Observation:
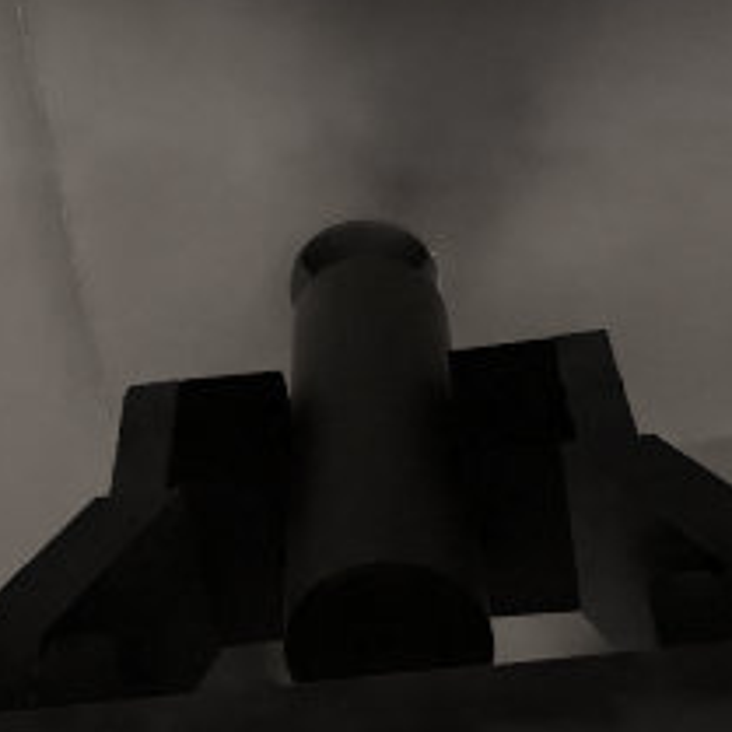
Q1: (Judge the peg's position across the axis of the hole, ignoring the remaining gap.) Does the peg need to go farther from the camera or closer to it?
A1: Farther from the camera, by 4 mm.
